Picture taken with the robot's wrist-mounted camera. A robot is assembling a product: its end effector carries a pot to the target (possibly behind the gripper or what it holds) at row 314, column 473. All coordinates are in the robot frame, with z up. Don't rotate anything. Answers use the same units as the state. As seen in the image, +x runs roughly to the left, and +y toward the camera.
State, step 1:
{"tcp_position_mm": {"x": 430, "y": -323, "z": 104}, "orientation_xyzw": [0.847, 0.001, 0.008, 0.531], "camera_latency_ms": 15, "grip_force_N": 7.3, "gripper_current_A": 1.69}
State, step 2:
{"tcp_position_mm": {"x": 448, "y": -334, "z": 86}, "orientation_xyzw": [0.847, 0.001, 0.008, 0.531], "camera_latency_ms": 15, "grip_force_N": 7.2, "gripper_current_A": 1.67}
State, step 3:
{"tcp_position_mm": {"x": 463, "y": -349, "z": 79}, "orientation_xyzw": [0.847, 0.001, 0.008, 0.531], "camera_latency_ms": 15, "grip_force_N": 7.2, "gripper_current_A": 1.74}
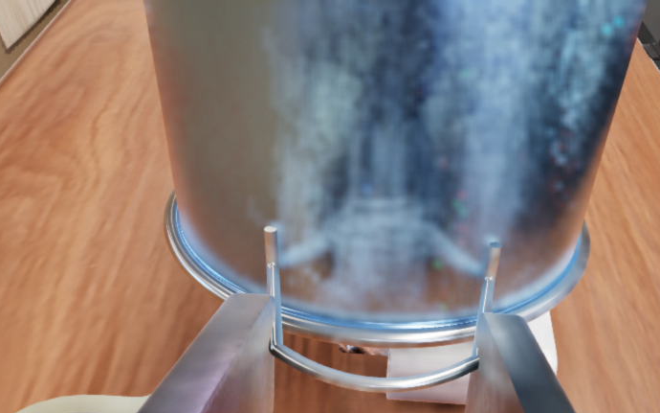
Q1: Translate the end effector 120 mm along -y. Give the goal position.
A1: {"x": 463, "y": -469, "z": 79}
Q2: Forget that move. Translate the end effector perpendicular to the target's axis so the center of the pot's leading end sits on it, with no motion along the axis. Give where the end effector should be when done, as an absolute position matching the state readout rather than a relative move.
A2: {"x": 435, "y": -354, "z": 79}
